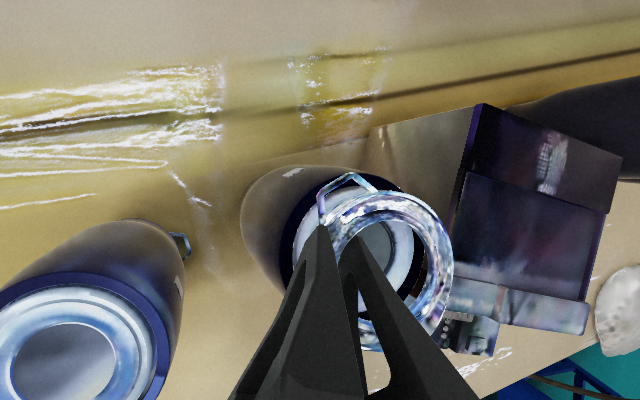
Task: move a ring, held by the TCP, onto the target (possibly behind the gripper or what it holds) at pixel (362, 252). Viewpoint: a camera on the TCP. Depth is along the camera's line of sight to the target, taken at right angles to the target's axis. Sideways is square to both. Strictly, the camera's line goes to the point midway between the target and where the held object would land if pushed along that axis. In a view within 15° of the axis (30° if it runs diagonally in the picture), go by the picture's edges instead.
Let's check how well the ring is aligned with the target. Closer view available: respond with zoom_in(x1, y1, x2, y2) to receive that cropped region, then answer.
zoom_in(240, 130, 510, 400)
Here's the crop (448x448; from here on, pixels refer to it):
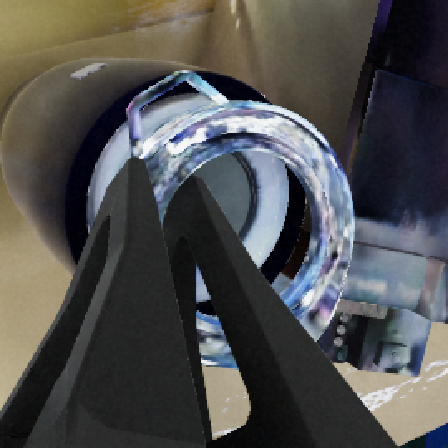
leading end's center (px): (227, 226)
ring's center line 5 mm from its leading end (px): (235, 231)
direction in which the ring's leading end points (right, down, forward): [-0.30, -0.10, 0.95]
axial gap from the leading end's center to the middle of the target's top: 8 mm
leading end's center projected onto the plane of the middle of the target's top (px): (213, 219)
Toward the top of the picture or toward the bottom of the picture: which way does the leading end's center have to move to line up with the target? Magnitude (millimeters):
up, 3 mm
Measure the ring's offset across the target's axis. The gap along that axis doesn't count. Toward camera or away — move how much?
5 mm toward the camera.
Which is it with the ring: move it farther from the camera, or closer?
Move it closer to the camera, 5 mm.
